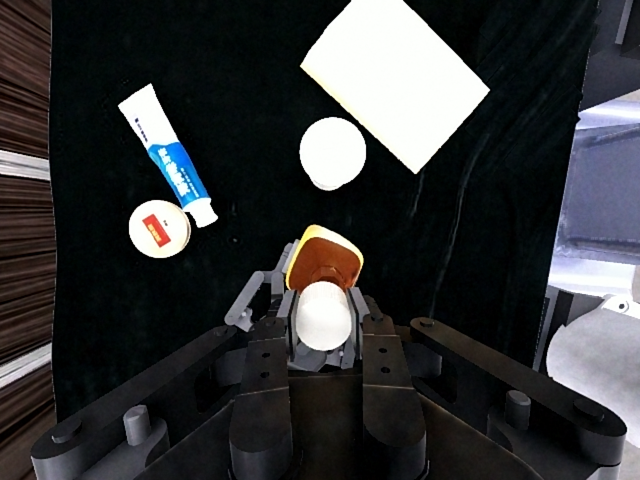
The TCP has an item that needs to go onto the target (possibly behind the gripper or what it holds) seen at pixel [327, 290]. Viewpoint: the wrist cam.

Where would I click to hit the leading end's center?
(322, 304)
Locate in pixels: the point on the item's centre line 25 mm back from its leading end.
(323, 325)
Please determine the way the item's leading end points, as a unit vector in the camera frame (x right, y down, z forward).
[-0.01, -0.17, 0.99]
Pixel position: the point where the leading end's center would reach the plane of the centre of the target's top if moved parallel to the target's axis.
(322, 296)
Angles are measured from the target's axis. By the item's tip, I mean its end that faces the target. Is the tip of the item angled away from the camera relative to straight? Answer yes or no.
no
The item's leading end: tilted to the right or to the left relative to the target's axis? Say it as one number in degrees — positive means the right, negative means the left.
1
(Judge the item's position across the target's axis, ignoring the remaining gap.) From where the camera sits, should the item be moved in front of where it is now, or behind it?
in front
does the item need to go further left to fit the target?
no
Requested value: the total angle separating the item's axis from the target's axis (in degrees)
4°
